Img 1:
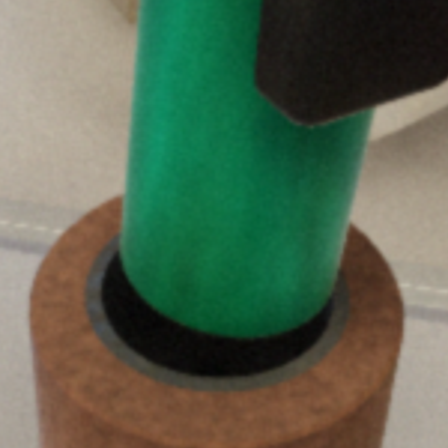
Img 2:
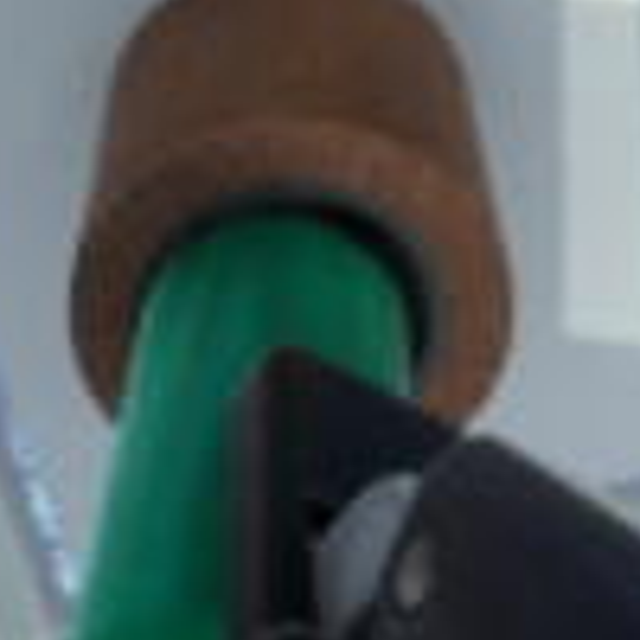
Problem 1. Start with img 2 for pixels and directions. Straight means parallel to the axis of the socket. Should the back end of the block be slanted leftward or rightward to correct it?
It should be slanted rightward.

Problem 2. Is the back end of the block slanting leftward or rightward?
It slants leftward.

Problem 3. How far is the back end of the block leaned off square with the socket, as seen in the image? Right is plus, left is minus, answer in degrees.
-3°

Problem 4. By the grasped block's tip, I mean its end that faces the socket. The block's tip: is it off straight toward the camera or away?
Away, by 4°.

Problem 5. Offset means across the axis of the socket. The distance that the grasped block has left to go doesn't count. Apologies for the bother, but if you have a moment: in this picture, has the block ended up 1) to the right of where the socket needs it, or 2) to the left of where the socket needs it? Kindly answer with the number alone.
2

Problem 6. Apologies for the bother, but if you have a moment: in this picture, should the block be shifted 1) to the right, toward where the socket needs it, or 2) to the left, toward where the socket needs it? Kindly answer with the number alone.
1
